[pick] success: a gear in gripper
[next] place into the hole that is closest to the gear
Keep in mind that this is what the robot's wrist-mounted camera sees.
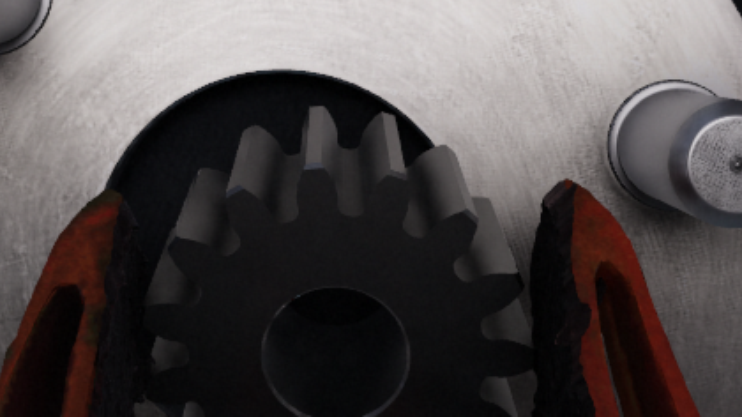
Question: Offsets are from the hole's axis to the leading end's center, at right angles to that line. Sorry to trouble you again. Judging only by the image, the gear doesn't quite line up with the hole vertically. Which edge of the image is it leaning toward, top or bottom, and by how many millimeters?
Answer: Top, 0.7 mm
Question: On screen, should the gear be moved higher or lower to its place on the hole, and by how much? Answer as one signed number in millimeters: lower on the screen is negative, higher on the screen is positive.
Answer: -0.7 mm
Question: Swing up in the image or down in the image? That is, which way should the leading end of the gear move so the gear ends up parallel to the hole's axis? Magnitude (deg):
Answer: Down, 10.7°
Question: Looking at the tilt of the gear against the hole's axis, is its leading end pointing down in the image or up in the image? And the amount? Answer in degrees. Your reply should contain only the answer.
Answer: Up, 10.7°
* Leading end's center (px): (335, 268)
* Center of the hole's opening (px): (281, 261)
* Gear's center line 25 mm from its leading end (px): (335, 354)
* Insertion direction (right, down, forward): [0.06, 0.00, 1.00]
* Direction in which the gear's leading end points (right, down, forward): [0.06, -0.18, 0.98]
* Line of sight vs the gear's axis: 21.3°
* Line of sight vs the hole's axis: 10.6°
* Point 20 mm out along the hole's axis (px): (274, 293)
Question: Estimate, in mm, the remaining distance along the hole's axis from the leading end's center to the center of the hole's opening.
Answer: Unclear when looking along the axis: about 4 to 22 mm. A look from the side would help.
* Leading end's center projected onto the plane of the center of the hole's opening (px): (334, 256)
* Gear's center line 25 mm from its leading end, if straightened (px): (335, 312)
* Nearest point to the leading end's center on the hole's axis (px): (278, 273)
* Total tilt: 10.7°
